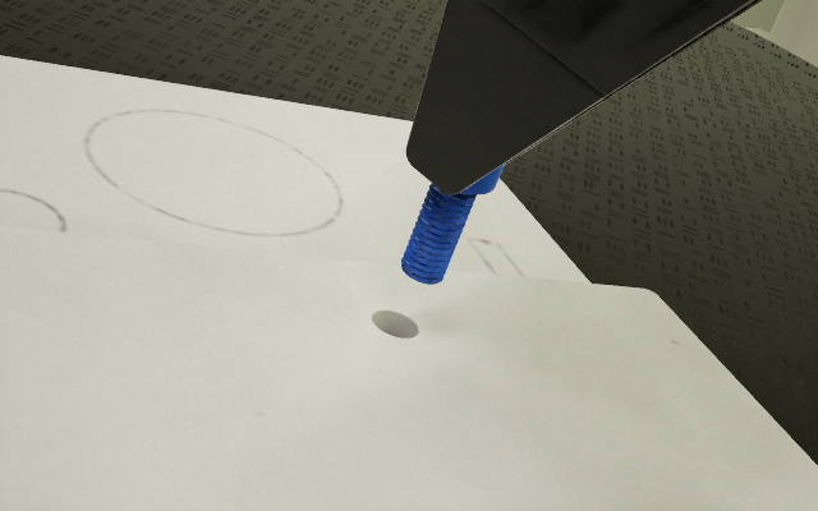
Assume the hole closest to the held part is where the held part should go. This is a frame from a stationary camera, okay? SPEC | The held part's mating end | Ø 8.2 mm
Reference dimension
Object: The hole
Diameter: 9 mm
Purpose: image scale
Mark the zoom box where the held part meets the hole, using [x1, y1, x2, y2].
[260, 160, 520, 420]
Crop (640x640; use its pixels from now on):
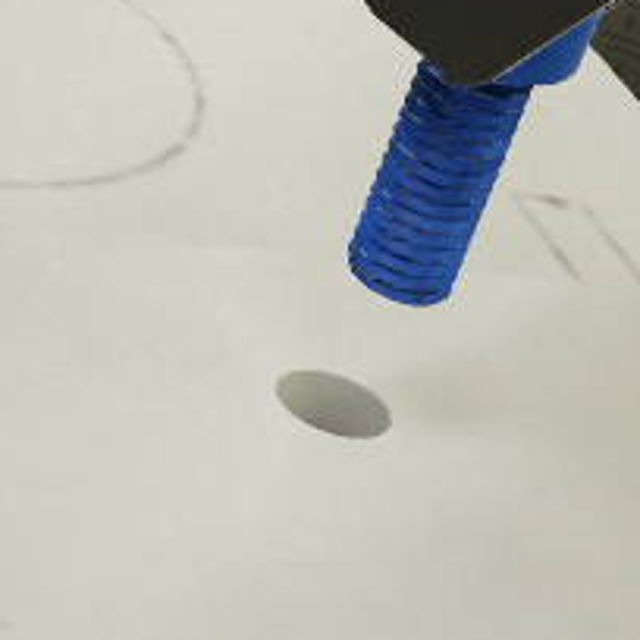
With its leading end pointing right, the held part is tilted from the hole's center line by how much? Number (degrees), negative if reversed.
-1
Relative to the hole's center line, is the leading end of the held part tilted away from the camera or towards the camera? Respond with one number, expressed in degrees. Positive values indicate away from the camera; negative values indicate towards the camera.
4
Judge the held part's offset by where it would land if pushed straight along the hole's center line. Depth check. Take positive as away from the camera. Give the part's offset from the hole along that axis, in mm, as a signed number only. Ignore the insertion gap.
-1.2
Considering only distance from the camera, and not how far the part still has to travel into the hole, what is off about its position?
It is too close to the camera
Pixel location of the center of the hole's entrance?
x=334, y=402
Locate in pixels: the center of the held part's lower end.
x=398, y=272
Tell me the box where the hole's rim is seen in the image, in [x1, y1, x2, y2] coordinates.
[276, 368, 390, 436]
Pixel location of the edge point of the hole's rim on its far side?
x=344, y=375
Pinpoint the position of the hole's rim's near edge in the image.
x=323, y=429
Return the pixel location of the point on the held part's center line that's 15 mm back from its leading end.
x=465, y=101
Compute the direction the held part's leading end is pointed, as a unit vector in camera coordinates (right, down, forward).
[-0.31, 0.81, 0.49]
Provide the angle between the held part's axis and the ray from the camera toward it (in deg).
60°
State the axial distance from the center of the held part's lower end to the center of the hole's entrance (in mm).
12.6 mm
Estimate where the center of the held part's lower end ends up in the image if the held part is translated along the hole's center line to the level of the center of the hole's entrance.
x=345, y=414
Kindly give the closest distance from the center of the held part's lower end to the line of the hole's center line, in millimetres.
1.7 mm
